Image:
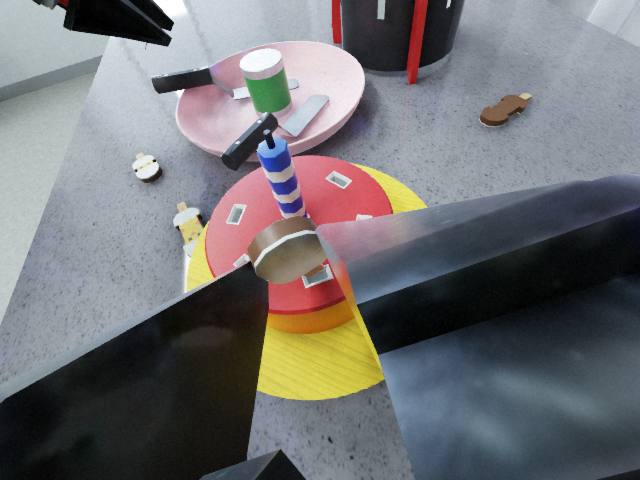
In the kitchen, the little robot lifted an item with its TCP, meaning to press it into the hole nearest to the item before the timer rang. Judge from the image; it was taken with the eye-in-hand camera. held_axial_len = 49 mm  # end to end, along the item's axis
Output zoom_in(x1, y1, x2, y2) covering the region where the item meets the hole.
zoom_in(260, 210, 360, 310)
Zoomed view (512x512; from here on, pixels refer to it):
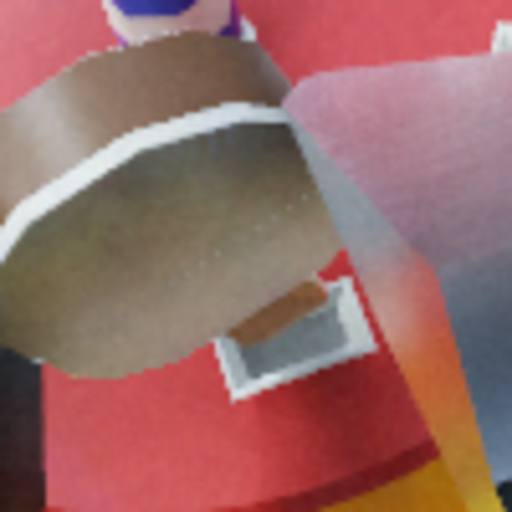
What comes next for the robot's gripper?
Tilt the item's back end 12.5° to the right and 8.9° further from the camera, pivoting on its leading end. Turn it 8.3° clockwise, as seen from its back end. Move the item 0.5 mm to the left and 0.6 mm nearer to the camera. Then slide it straight in.
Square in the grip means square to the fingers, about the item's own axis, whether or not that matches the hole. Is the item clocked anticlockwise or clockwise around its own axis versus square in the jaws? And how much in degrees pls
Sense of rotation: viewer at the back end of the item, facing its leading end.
10.5° anticlockwise
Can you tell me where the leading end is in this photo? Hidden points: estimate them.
(291, 318)
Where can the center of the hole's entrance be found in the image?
(291, 337)
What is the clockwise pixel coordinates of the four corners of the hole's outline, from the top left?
(222, 332), (341, 289), (362, 342), (240, 386)
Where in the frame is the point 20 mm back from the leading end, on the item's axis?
(217, 261)
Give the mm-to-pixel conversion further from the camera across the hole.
9.7
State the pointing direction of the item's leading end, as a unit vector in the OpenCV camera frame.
[0.28, 0.33, 0.90]
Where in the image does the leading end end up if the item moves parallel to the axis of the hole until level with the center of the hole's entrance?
(295, 330)
